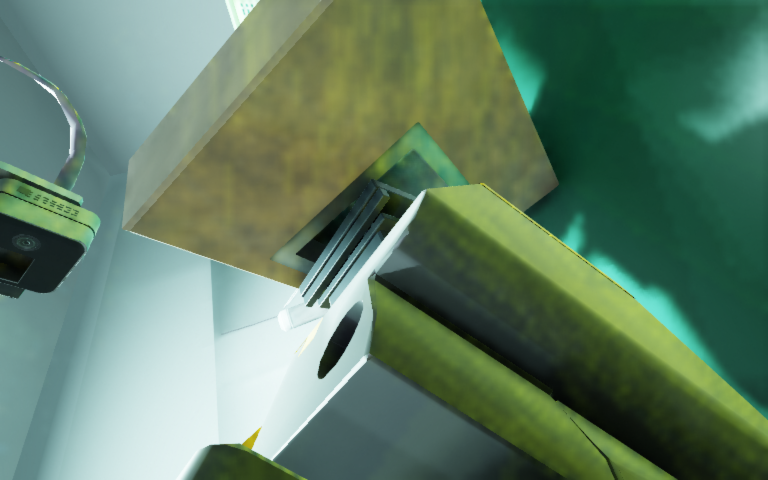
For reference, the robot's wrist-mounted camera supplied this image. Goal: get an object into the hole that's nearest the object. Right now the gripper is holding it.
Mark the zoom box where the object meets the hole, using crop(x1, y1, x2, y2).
crop(180, 20, 560, 400)
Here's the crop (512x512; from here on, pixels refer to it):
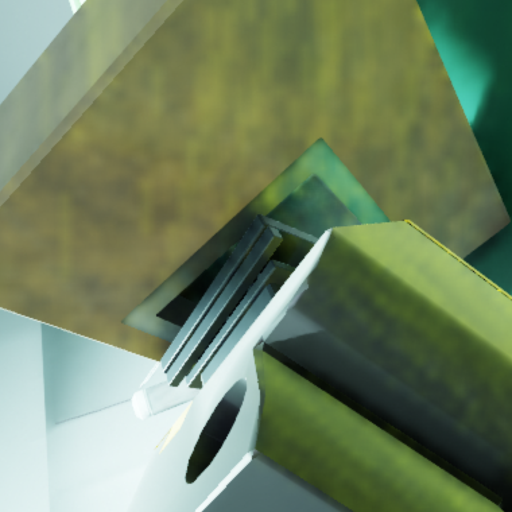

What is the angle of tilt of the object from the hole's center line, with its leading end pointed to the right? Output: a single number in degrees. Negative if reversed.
0.7

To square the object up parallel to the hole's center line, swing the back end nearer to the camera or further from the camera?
further

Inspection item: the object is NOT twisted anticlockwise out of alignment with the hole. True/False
False

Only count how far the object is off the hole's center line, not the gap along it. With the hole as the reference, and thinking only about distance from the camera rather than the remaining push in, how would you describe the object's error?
Further from the camera than the target

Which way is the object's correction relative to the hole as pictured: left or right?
Right

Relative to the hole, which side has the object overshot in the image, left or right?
Left

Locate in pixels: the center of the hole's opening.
[292, 290]

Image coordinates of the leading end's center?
[285, 314]

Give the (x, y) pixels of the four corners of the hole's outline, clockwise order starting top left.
[154, 315], [314, 171], [404, 269], [277, 368]

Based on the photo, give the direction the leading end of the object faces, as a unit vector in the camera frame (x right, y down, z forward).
[-0.33, -0.65, 0.68]

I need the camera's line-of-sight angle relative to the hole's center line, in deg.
52.8°

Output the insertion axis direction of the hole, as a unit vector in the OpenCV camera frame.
[-0.37, -0.70, 0.61]

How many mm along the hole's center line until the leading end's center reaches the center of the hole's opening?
4 mm

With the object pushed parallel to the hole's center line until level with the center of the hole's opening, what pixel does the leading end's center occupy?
[278, 302]

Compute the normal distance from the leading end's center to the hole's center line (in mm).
5 mm

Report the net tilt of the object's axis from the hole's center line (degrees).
5.5°
